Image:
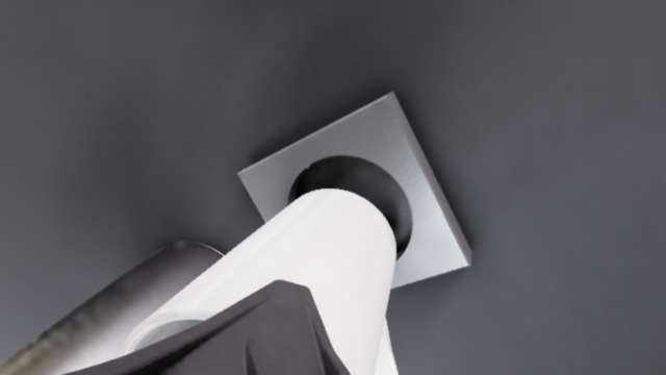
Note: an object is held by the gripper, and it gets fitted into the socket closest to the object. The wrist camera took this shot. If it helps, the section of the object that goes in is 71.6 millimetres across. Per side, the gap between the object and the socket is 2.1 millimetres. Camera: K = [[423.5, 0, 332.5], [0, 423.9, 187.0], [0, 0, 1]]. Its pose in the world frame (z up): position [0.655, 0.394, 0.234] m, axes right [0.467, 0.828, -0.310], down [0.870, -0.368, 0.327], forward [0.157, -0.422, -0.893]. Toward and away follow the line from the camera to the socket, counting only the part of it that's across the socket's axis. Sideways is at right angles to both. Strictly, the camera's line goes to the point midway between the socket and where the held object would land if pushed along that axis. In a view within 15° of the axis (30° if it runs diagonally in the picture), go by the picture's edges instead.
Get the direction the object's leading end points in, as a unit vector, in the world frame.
[-0.02, -0.01, -1.00]

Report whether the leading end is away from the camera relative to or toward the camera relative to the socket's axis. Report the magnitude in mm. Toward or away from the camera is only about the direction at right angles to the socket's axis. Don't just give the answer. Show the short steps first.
Leading end at [337, 243], socket at [347, 218]
Gap along the axis ≈ 6.0 mm
Pushed straight in, it lands at [340, 239]
Its miss has a component of 20.8 px away from the camera
Scale that way ≈ 1.47 px/mm
Offset = 20.8 / 1.47 = 14.1 mm
So: away, 14.1 mm

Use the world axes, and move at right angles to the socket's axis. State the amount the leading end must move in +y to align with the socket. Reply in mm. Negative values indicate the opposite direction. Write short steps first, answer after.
Move right ≈ -3.5 mm, along [0.87, 0.50, 0.00]
Move away from the camera ≈ -14.2 mm, along [0.50, -0.87, 0.00]
y: -3.5 × 0.5 + -14.2 × -0.87 = 10.6 mm
So: 10.6

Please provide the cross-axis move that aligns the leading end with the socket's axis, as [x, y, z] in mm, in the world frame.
[-10.2, 10.5, 0.0]

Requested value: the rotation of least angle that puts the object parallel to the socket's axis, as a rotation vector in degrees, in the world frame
[1, -1, 0]

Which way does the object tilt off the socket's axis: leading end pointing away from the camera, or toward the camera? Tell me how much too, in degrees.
0°
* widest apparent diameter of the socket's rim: 130 px
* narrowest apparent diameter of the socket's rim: 114 px
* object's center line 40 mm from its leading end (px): [314, 280]
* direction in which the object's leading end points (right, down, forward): [0.29, -0.34, 0.89]
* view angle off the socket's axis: 29°
